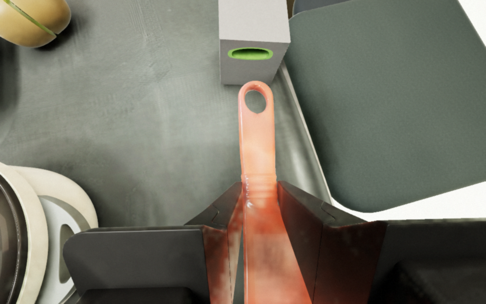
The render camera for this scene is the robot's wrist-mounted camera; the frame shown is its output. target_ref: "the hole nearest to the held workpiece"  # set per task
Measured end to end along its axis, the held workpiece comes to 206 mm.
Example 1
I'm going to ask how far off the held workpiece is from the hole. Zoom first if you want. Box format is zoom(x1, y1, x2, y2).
zoom(170, 20, 370, 220)
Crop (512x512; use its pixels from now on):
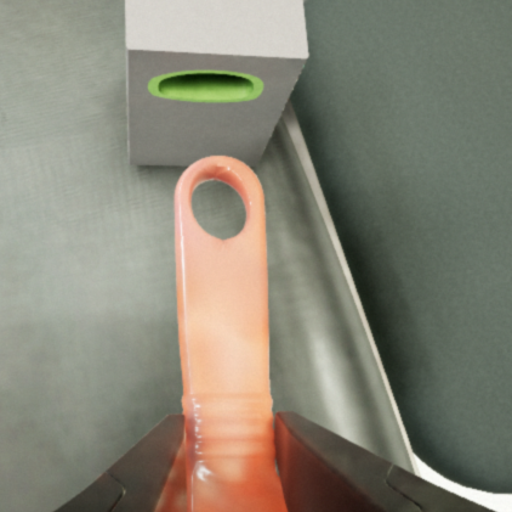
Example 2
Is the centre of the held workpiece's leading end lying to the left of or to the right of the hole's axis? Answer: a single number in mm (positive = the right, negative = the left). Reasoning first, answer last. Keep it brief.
Leading end at (217, 160), hole at (206, 86)
Gap along the axis ≈ 20.0 mm
Pushed straight in, it lands at (213, 95)
Its miss has a component of 6.7 px to the right
Scale that way ≈ 3.62 px/mm
Offset = 6.7 / 3.62 = 1.9 mm
So: 1.9
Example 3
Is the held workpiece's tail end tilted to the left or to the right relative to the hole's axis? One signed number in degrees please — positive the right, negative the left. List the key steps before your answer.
Leading end at (217, 160)
50 mm back along its center line: (230, 339)
If it were straight, that would be at (228, 340)
The difference has a component of 2.2 px to the right
At about 4.0 px/mm, that's 2.2 / 4.0 = 0.6 mm
Its tail end leans asin(0.6 / 50) = 1° that way, so its leading end points to the left
So: 1
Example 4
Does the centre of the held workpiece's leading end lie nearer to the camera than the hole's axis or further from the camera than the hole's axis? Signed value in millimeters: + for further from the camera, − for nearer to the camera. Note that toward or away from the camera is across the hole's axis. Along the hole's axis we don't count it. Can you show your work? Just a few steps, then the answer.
Leading end at (217, 160), hole at (206, 86)
Gap along the axis ≈ 20.0 mm
Pushed straight in, it lands at (213, 95)
Its miss has a component of 9.6 px further from the camera
Scale that way ≈ 2.55 px/mm
Offset = 9.6 / 2.55 = 3.8 mm
So: 3.8
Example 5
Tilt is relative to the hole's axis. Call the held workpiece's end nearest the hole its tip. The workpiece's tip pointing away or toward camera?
away
